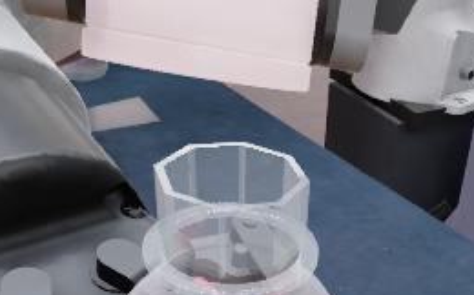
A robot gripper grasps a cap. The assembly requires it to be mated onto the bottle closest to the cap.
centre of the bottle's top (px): (233, 172)
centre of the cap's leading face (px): (200, 73)
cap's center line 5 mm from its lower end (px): (202, 38)
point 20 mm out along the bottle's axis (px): (232, 58)
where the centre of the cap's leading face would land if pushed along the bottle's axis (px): (204, 192)

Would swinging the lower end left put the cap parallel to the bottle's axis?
no

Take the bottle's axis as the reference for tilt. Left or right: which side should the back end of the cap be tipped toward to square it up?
Left

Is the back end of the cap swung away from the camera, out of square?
Yes

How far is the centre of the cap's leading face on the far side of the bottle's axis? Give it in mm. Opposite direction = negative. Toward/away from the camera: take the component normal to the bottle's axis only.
-7.4
